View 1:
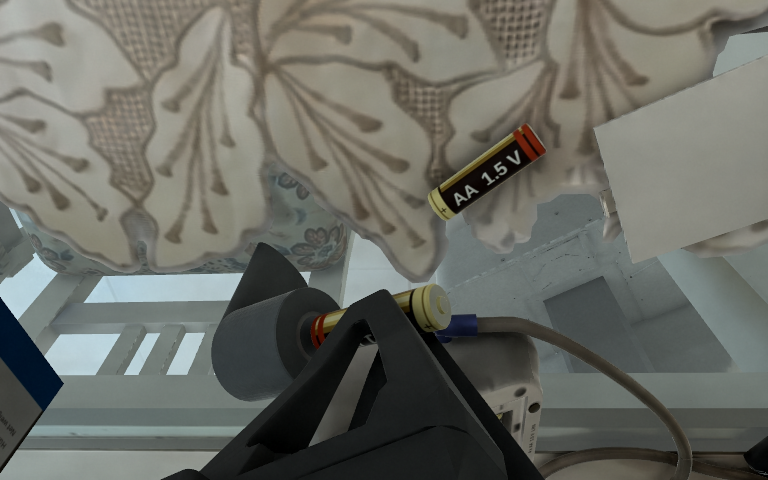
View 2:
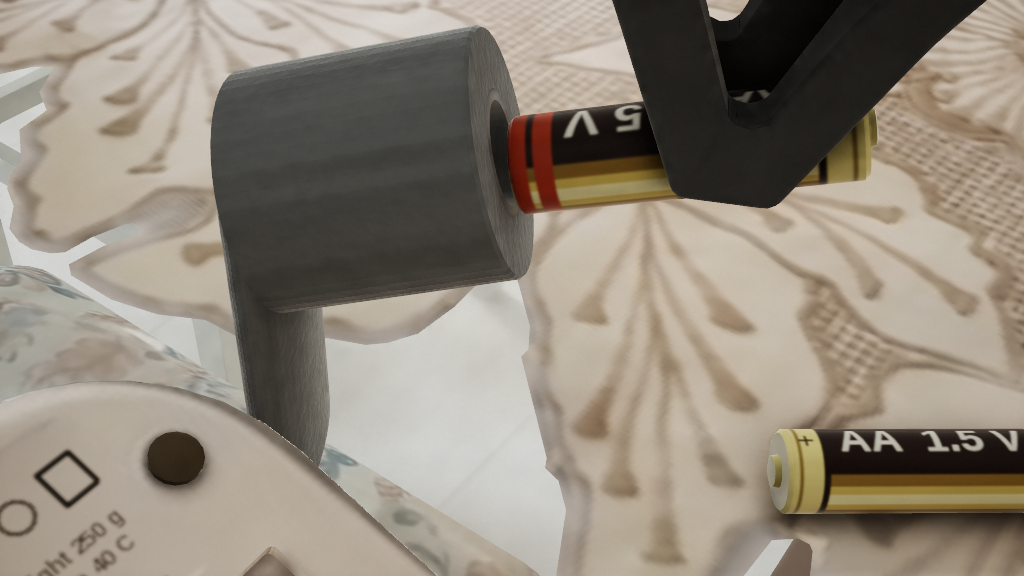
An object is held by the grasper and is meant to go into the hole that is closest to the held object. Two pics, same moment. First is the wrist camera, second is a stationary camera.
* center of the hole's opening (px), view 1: (316, 337)
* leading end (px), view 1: (323, 334)
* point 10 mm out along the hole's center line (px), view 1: (336, 332)
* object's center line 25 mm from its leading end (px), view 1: (378, 321)
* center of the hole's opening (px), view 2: (503, 152)
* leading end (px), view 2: (515, 165)
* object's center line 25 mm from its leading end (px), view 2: (690, 147)
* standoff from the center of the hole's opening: 1.5 mm
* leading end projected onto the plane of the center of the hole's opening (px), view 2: (506, 167)
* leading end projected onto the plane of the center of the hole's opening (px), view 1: (320, 335)
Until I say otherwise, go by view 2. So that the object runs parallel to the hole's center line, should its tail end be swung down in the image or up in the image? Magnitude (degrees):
3 degrees up
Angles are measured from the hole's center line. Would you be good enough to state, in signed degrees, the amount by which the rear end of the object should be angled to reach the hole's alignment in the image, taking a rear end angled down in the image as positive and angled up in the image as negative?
-3°
